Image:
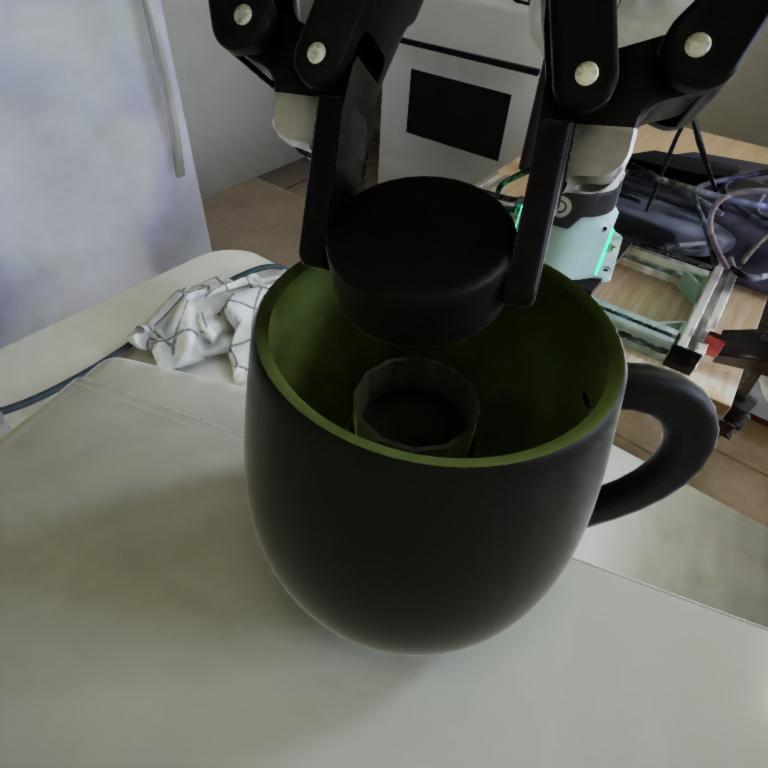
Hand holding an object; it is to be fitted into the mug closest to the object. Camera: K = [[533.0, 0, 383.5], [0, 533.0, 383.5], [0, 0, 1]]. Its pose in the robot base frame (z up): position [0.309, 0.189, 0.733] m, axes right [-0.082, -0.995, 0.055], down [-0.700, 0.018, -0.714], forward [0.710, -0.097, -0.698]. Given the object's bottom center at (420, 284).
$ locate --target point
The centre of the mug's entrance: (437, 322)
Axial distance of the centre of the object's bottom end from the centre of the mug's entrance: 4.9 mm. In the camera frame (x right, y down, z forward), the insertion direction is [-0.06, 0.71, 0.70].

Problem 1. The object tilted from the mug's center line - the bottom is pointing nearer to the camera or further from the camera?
further

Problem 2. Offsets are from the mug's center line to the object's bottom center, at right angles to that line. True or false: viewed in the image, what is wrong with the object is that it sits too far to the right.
False

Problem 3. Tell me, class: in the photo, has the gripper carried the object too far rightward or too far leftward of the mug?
It has carried it too far leftward.

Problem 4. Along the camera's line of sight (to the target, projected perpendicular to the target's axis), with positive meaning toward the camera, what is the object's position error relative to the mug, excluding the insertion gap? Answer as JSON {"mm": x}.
{"mm": -7.8}

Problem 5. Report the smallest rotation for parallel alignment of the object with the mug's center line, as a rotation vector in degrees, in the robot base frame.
[8, 9, 0]

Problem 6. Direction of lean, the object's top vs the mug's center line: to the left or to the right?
left

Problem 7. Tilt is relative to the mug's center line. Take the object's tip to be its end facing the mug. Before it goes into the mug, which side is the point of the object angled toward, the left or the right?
It's angled toward the right.

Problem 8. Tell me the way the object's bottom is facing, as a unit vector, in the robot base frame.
[0.16, -0.13, -0.98]

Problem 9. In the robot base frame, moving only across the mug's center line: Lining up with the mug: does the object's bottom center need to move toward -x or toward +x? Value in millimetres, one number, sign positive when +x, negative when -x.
-8.8

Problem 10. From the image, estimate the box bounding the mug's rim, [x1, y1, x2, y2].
[267, 237, 612, 455]

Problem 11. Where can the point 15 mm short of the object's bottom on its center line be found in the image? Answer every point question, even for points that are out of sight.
(420, 235)

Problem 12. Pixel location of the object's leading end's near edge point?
(412, 351)

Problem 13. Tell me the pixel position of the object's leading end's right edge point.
(508, 289)

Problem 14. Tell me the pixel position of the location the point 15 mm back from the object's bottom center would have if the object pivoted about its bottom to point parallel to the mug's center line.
(427, 229)

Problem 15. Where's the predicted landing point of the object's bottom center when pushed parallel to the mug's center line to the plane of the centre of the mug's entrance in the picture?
(418, 300)
